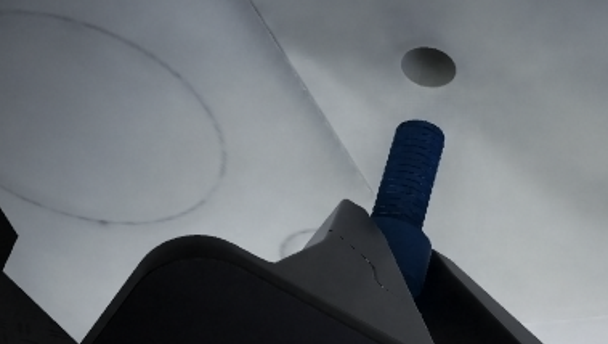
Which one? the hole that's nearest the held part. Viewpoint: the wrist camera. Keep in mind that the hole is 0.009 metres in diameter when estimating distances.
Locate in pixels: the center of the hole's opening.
[428, 68]

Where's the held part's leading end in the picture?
[420, 134]

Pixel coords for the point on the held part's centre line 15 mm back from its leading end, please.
[399, 211]

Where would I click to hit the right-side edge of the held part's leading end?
[445, 141]

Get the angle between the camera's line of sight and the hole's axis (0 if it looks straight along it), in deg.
46

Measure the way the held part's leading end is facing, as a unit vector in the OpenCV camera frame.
[0.20, -0.81, 0.55]

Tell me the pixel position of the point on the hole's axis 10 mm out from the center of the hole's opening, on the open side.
[418, 112]

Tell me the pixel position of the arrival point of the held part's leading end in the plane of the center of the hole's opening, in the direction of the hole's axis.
[430, 88]

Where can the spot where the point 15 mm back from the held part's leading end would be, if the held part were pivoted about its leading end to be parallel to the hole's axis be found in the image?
[406, 207]

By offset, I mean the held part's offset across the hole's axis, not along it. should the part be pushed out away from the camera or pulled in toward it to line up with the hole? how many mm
pulled in toward the camera, 5 mm

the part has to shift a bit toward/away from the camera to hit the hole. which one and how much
toward, 5 mm

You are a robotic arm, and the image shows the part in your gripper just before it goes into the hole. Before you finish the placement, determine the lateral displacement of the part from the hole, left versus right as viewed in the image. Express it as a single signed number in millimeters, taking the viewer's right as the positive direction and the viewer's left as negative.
+1 mm

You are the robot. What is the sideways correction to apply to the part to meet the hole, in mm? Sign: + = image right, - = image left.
-1 mm

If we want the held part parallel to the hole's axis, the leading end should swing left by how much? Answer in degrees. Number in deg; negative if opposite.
3

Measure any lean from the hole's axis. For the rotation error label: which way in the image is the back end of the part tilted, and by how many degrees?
Left, 3°

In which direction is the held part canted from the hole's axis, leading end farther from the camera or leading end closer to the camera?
Closer

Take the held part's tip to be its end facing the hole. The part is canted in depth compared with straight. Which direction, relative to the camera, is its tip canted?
Toward the camera
